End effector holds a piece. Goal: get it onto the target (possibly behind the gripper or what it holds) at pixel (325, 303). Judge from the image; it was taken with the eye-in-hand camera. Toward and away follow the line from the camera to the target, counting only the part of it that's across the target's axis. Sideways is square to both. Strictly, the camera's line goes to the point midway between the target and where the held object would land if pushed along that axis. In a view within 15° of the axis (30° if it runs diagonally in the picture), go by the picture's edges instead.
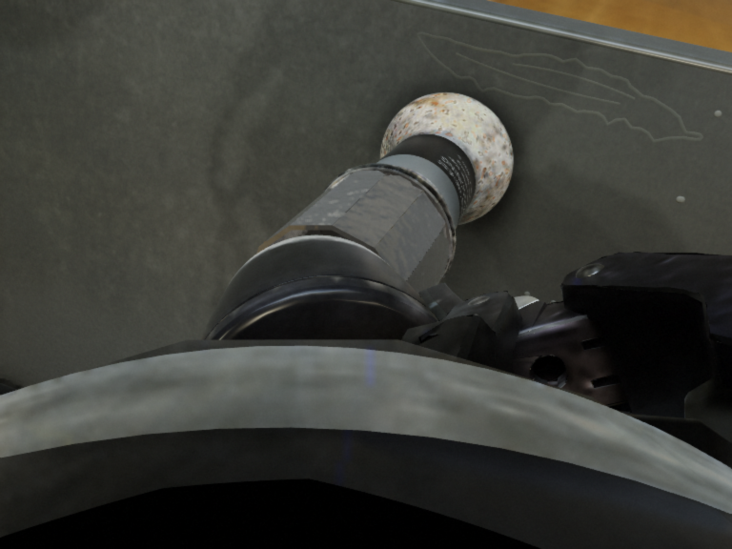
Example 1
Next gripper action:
Swing the piece's tail end 17.2° left and 22.9° away from the camera, pivoting on its leading end. Move the piece 2.0 mm left and 4.8 mm away from the camera. Then push it straight on.

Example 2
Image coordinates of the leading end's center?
(315, 326)

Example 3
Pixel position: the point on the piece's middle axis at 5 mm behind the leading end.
(316, 334)

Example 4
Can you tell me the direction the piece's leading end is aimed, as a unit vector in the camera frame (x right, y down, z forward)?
[-0.12, -0.33, 0.93]

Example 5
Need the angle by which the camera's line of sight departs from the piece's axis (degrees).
23.9°

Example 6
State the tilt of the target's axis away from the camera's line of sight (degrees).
37.6°

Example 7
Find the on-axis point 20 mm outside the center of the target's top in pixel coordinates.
(294, 339)

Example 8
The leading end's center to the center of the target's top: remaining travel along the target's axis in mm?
16.2 mm

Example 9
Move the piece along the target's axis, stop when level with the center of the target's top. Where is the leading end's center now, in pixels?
(339, 298)

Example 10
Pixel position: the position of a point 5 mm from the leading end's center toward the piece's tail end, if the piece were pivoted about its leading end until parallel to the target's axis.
(307, 335)
